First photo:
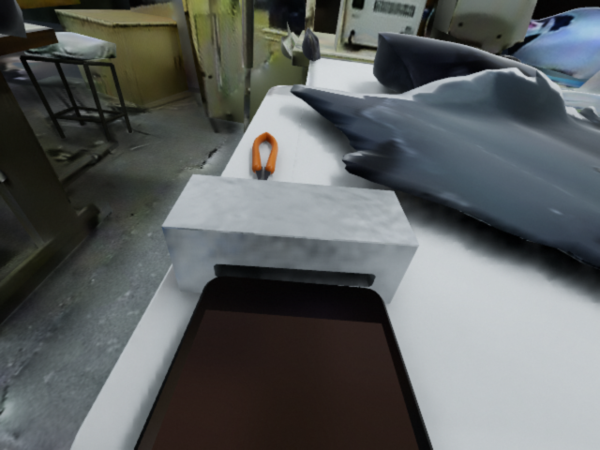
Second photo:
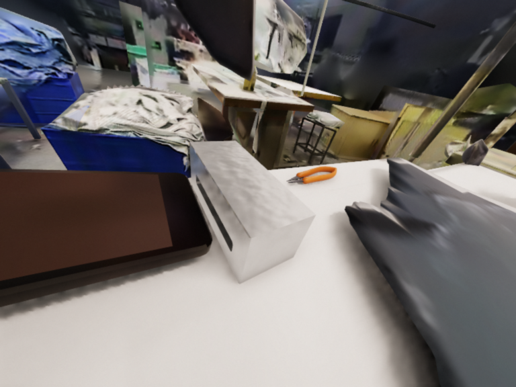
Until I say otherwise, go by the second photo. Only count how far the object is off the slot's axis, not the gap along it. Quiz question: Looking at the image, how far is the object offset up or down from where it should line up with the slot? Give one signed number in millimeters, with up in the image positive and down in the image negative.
+2.9 mm
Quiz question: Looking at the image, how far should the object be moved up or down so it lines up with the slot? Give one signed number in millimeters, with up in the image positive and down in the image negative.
-2.9 mm
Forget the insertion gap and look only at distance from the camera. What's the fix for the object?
Move it away from the camera.
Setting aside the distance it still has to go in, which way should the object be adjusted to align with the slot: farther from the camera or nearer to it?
Farther
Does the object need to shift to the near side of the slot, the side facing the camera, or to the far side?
far
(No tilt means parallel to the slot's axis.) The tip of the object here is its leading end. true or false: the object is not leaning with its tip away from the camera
false
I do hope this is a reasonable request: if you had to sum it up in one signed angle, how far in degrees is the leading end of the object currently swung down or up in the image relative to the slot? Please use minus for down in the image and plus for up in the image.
-7°
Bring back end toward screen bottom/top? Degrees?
Toward screen bottom, 7°
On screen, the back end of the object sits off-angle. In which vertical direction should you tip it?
Down
